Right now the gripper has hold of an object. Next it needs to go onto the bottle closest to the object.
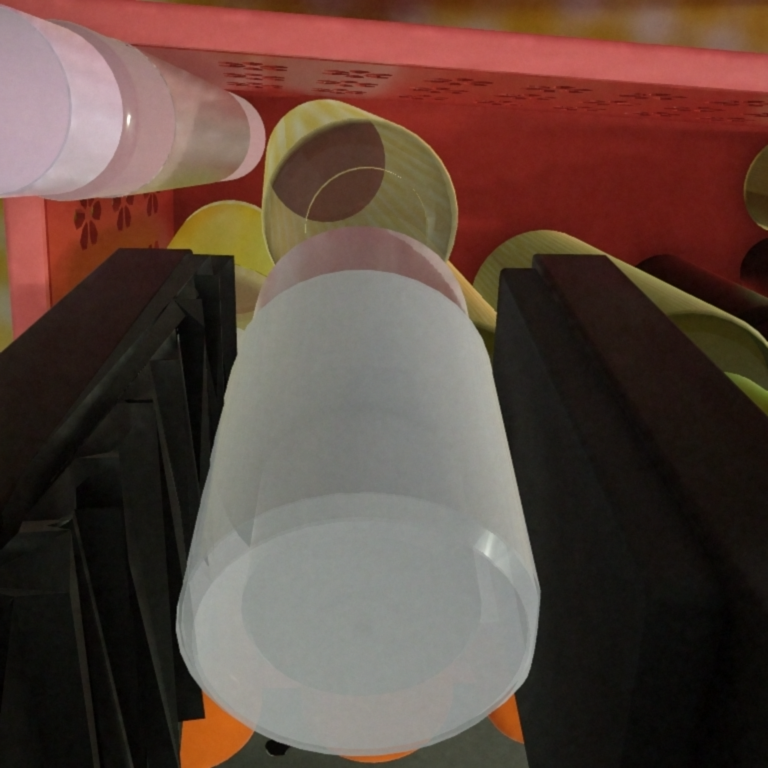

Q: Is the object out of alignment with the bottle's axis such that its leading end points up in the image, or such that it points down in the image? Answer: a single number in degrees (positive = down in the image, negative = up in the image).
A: -11
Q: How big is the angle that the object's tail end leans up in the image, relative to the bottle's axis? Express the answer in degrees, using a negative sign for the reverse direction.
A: -11
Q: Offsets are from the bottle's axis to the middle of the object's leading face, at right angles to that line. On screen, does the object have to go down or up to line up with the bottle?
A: Up
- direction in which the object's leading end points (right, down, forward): [-0.02, -0.53, 0.85]
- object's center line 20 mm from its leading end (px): (361, 431)
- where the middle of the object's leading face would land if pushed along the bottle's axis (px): (336, 258)
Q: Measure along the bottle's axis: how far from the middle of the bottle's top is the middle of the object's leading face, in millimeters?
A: Hard to tell from nearly end-on: roughly 33 to 47 mm. A side view would help.
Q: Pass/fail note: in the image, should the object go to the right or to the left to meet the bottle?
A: To the right
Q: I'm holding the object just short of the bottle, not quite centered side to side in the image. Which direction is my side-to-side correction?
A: Rightward.
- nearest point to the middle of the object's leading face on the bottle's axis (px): (402, 289)
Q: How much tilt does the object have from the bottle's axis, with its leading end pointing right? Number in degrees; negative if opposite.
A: +6
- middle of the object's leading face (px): (361, 326)
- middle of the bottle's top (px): (367, 231)
